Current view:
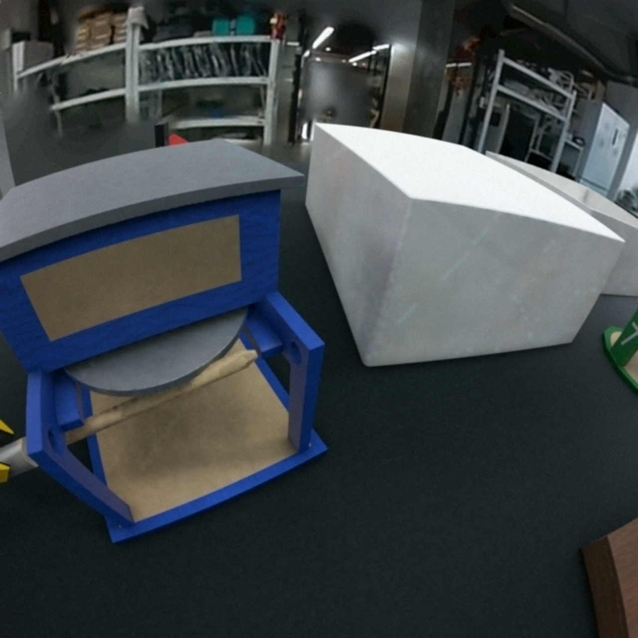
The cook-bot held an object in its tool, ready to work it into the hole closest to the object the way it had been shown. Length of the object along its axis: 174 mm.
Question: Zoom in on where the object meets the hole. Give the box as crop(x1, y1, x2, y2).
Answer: crop(200, 270, 340, 410)
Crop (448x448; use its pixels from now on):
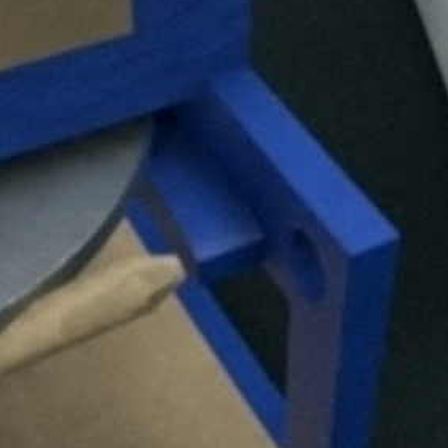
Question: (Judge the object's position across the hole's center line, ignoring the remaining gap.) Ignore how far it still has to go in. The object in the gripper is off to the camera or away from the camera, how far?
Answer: Away from the camera, 3.2 mm.
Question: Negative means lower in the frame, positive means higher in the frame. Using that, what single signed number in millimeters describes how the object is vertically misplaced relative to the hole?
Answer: +5.7 mm
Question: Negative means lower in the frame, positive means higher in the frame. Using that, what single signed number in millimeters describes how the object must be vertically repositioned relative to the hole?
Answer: -5.7 mm
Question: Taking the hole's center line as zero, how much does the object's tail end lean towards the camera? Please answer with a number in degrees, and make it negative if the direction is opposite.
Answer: -17
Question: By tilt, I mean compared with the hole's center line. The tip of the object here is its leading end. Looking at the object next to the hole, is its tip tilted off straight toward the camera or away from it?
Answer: Its tip is tilted off toward the camera.
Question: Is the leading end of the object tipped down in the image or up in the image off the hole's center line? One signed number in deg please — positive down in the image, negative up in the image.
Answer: -3
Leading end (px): (181, 266)
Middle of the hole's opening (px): (304, 262)
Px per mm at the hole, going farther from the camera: 2.6
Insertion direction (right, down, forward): [0.83, -0.31, 0.46]
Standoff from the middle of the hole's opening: 15.9 mm
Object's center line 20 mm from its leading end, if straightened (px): (47, 317)
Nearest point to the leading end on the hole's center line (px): (202, 303)
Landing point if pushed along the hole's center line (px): (281, 228)
